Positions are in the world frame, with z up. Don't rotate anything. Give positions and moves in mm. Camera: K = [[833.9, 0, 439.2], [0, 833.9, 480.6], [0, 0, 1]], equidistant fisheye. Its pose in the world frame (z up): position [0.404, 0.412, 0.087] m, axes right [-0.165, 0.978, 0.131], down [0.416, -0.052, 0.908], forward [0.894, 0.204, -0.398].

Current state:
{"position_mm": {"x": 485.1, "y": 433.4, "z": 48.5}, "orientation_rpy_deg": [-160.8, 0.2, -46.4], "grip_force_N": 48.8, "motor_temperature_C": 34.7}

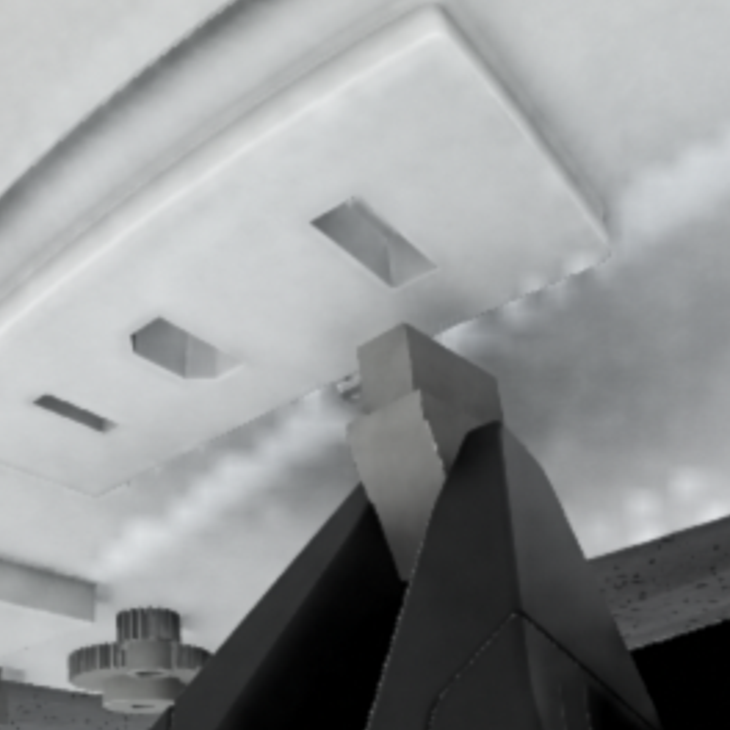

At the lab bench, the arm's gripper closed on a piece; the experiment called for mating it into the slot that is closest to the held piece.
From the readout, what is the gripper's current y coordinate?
433.4 mm
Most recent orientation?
[-160.8, 0.2, -46.4]
